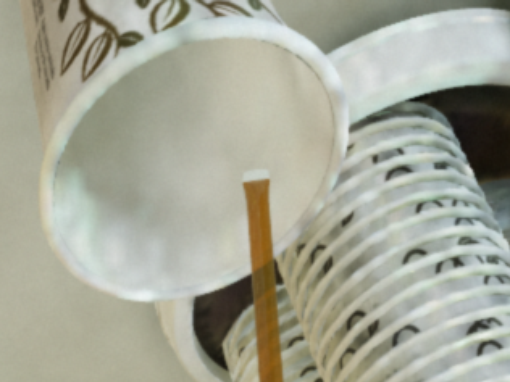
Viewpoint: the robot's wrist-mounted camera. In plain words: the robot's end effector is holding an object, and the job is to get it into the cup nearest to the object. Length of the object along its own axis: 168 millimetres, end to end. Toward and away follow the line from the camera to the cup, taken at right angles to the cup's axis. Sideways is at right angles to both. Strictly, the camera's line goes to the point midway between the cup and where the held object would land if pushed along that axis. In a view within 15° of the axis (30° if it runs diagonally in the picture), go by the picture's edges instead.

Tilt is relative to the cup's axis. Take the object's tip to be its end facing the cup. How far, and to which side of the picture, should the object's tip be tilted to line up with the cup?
14° to the left
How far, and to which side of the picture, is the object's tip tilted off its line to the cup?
14° to the right
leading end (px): (255, 169)
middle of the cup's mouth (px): (197, 189)
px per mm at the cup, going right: 3.7
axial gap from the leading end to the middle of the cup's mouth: 3.8 mm
